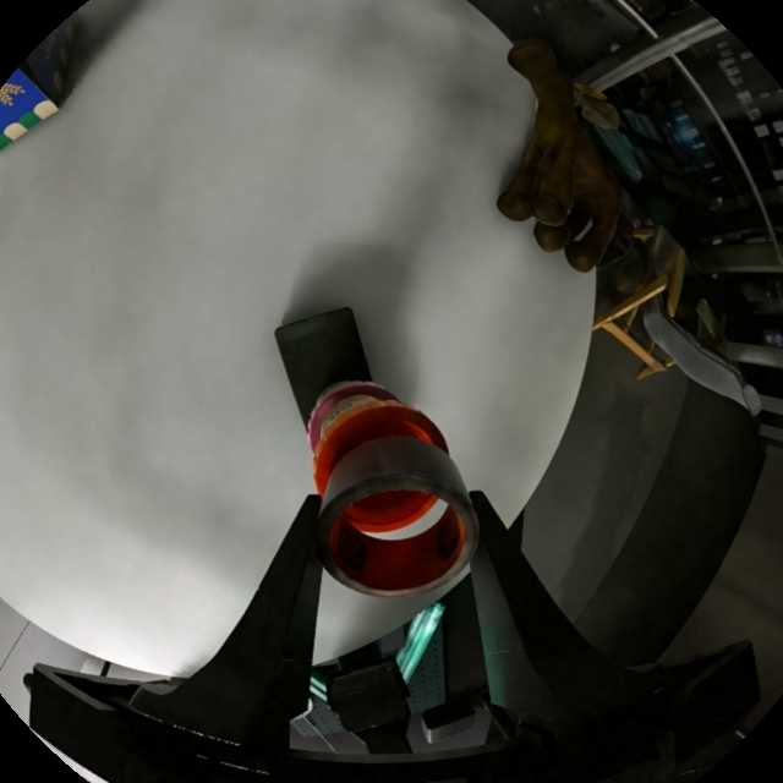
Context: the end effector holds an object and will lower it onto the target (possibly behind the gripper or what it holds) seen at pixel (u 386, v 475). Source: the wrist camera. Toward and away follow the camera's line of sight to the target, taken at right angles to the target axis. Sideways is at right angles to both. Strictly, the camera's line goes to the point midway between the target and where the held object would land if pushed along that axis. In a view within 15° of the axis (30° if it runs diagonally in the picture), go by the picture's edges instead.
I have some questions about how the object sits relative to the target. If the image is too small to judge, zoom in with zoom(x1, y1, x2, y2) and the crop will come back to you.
zoom(230, 340, 510, 620)
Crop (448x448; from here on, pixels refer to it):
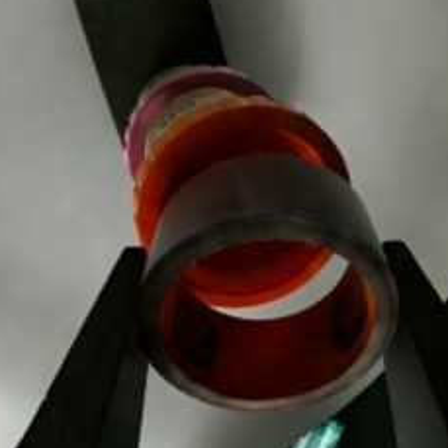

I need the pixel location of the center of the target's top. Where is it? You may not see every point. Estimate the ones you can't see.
(250, 216)

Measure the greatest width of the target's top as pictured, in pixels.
223 px

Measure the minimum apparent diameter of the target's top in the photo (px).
195 px

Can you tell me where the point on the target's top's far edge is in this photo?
(299, 291)

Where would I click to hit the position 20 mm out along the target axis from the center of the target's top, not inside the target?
(279, 259)

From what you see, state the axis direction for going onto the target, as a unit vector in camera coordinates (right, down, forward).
[-0.28, -0.18, 0.94]

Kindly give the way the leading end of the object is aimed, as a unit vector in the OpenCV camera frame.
[-0.03, -0.26, 0.97]

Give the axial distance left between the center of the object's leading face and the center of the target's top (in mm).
7.3 mm

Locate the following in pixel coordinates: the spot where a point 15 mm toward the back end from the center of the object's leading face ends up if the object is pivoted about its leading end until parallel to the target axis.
(286, 287)

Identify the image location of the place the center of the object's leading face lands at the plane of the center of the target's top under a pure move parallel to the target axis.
(254, 237)

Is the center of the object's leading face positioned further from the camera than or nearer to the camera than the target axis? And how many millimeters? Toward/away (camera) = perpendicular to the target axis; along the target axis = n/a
Further, 4.9 mm

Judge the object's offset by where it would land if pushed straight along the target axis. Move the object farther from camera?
No

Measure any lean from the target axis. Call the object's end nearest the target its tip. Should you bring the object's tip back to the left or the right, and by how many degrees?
The left, 15°
